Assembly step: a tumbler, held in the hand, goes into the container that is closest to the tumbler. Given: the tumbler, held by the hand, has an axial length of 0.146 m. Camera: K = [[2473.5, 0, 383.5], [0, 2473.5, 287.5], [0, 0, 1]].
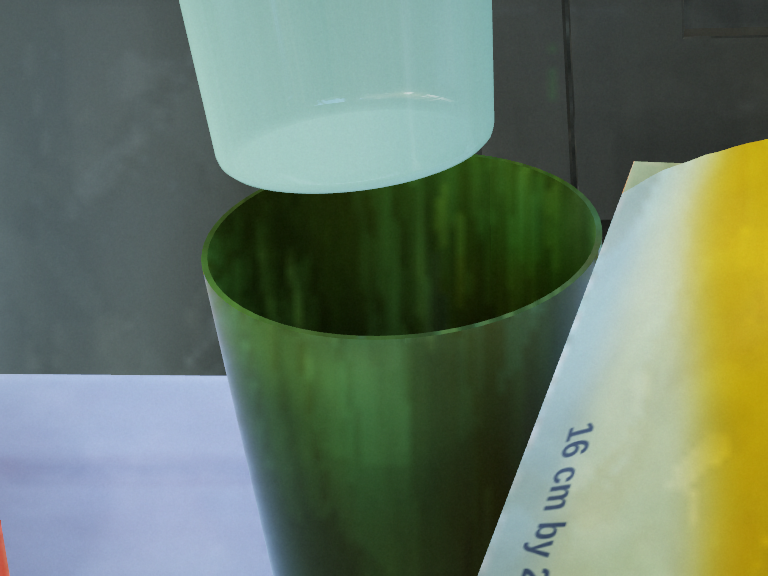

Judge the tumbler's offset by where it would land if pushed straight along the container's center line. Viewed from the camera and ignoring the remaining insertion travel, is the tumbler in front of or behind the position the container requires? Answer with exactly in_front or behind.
behind
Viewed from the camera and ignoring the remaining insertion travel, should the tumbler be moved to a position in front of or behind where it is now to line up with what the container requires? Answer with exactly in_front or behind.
in_front
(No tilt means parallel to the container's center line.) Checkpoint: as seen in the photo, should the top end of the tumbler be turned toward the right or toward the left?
right
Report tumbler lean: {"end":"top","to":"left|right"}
{"end":"top","to":"left"}
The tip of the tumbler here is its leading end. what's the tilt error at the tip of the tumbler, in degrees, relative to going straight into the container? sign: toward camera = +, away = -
+7°
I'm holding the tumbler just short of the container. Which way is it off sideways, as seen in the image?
Left.
